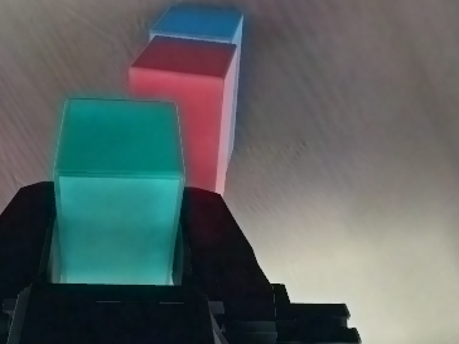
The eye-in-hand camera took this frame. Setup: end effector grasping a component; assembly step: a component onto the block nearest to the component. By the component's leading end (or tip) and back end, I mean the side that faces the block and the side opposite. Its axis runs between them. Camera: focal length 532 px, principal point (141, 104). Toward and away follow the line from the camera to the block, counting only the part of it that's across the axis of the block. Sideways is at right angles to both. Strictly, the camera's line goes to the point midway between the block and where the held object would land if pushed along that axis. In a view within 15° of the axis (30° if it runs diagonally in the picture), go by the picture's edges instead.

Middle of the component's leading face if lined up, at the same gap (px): (159, 185)

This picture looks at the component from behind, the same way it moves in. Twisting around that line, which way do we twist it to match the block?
Counterclockwise.

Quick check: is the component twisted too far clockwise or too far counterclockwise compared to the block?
clockwise

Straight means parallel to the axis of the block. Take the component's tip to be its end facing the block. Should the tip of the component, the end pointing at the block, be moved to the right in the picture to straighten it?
Yes
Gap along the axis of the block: 14.6 mm
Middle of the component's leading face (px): (119, 176)
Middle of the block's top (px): (172, 158)
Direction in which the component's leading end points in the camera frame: [-0.01, -0.63, 0.78]
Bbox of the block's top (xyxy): [128, 65, 226, 240]
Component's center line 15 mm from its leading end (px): (118, 216)

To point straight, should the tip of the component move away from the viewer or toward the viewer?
away

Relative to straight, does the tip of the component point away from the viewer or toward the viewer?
toward
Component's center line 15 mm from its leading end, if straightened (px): (101, 207)

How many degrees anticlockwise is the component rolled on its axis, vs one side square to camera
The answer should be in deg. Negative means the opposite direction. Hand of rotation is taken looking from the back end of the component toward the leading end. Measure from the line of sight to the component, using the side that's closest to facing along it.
0
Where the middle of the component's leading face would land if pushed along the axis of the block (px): (134, 150)
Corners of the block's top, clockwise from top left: (128, 65), (226, 79), (211, 240), (128, 222)

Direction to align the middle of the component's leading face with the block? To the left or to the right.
Right
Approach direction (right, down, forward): [0.30, -0.45, 0.84]
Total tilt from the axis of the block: 21 degrees
